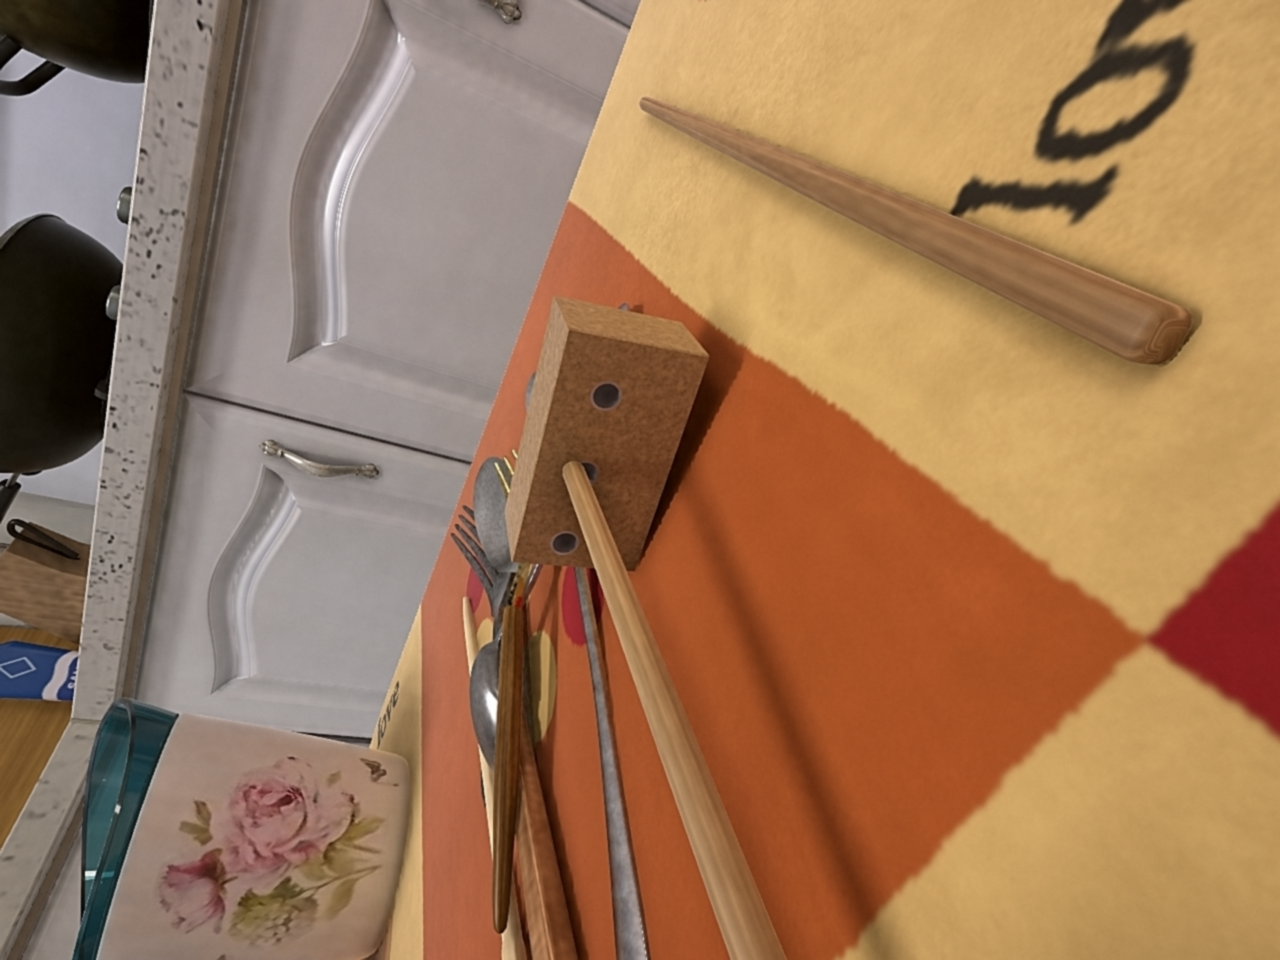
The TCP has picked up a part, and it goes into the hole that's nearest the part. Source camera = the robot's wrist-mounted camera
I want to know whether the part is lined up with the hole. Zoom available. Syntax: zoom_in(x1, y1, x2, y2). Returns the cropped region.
zoom_in(510, 410, 640, 540)
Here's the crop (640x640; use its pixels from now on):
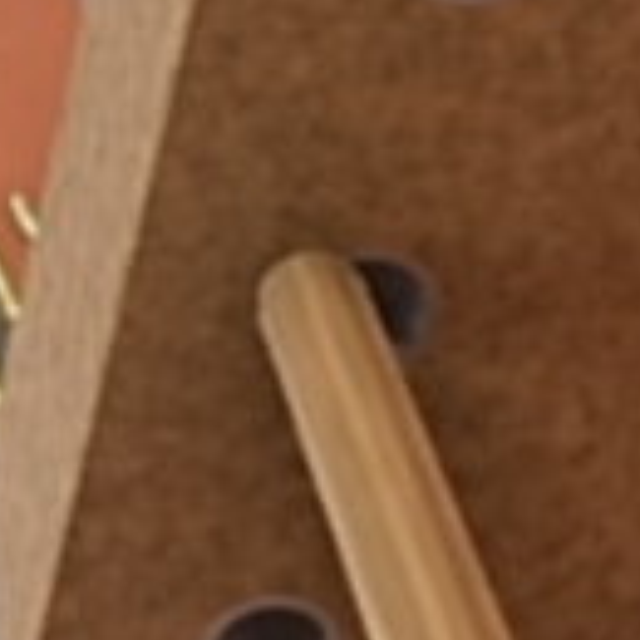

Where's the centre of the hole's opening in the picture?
[366, 314]

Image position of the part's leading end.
[305, 285]

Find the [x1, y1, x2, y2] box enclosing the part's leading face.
[252, 241, 358, 329]

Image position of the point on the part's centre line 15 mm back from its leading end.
[381, 485]

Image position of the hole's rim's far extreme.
[382, 364]

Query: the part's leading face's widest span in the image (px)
109 px

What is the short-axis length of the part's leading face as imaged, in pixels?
84 px

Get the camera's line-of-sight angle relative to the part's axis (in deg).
40°

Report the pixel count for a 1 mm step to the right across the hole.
20.6

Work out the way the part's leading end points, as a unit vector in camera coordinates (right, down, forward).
[-0.30, -0.61, 0.74]

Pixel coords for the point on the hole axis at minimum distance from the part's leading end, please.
[368, 320]

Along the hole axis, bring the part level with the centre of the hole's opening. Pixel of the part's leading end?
[303, 279]

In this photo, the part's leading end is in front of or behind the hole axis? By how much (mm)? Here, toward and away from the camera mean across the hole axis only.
in front, 3 mm

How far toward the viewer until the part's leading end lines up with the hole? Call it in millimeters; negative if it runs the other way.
-3

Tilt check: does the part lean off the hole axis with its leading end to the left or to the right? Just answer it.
left

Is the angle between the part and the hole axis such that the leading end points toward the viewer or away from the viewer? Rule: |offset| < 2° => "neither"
toward

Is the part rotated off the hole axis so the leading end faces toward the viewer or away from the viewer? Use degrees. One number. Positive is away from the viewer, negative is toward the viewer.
-7

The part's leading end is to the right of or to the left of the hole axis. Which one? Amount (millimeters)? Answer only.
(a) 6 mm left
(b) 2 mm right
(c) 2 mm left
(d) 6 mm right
c
